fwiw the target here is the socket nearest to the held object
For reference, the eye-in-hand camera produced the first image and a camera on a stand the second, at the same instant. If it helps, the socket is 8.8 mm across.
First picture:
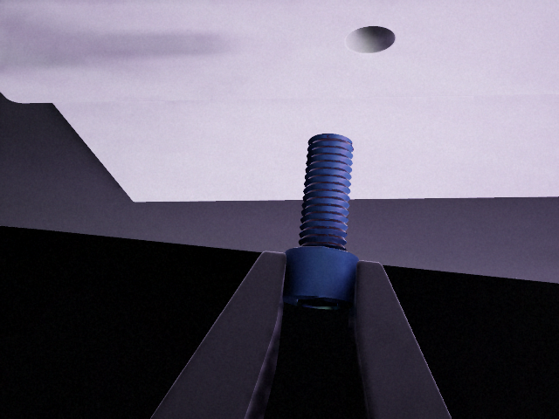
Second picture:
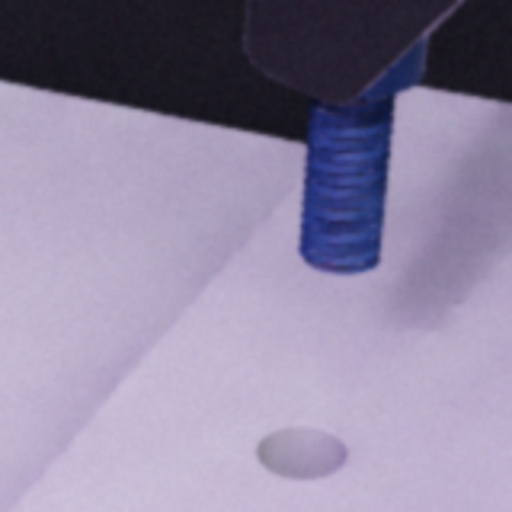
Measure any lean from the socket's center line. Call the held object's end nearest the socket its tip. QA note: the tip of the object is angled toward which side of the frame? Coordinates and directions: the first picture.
Right
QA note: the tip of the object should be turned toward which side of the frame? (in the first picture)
Left
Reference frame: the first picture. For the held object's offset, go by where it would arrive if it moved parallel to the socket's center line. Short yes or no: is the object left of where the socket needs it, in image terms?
Yes
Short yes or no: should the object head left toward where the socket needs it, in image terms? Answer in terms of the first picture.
No
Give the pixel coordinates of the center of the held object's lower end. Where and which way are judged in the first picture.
(330,142)
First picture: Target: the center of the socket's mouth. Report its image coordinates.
(370,40)
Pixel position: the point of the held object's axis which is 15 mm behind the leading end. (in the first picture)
(323,226)
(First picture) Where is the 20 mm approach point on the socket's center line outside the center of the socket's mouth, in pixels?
(375,142)
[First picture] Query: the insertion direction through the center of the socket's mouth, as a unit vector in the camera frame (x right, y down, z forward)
[0.00, -0.96, 0.29]
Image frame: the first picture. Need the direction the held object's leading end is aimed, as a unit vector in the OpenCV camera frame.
[0.10, -0.95, 0.29]
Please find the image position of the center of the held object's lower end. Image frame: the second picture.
(338,256)
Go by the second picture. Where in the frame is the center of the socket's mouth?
(301,451)
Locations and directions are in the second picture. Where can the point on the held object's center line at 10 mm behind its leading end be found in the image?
(346,166)
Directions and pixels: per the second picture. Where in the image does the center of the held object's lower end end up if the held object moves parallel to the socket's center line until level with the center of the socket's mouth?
(331,411)
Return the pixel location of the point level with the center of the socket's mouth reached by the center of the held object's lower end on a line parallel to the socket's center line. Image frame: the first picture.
(327,41)
